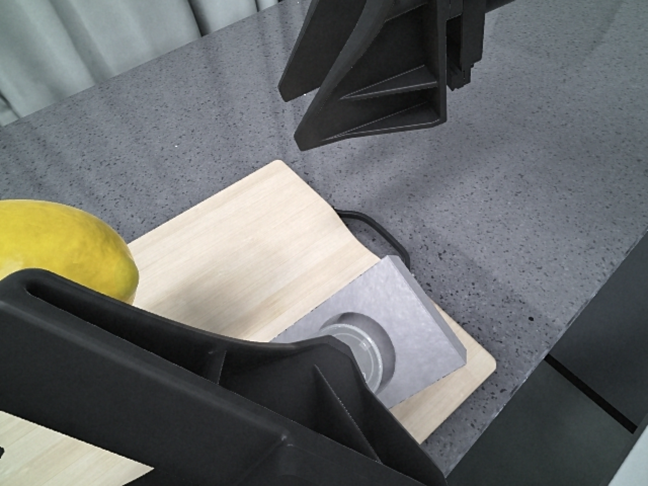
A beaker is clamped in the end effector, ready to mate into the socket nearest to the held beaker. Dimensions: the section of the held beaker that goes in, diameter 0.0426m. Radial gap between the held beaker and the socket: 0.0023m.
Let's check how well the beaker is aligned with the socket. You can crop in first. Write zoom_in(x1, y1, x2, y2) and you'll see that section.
zoom_in(260, 250, 430, 420)
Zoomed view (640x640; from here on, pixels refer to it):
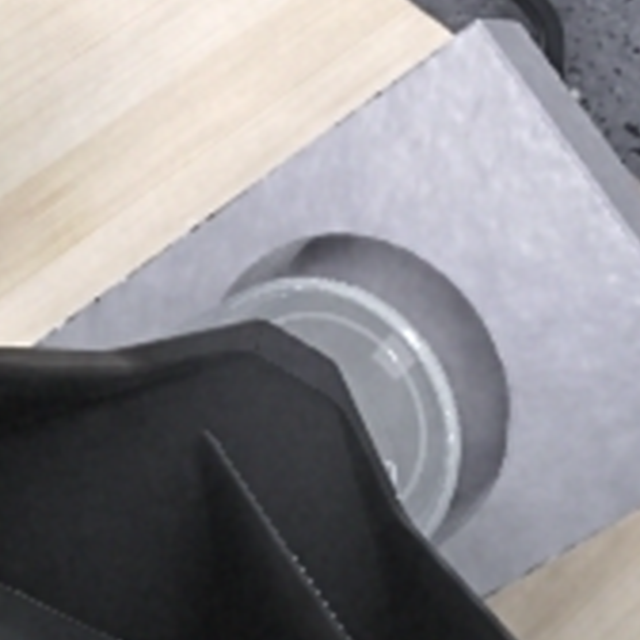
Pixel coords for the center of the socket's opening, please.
[347, 396]
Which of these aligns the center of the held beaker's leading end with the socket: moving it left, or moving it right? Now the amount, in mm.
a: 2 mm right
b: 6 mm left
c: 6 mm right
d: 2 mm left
a
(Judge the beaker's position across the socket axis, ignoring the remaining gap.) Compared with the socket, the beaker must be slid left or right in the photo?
Right
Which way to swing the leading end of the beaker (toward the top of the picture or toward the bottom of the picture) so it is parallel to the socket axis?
Down
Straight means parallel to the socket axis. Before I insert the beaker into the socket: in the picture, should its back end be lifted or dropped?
Lifted
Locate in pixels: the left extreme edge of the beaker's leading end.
[198, 401]
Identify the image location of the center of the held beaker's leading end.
[324, 418]
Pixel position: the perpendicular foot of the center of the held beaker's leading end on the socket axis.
[340, 402]
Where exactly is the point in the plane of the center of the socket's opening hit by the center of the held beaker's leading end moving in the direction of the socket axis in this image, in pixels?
[332, 412]
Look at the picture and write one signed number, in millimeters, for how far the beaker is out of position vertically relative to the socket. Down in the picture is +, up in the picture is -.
+3 mm
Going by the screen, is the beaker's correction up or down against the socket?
The correction is up on the screen.
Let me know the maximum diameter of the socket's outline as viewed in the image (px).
338
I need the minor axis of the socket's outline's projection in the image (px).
299
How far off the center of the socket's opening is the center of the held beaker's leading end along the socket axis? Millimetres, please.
3 mm
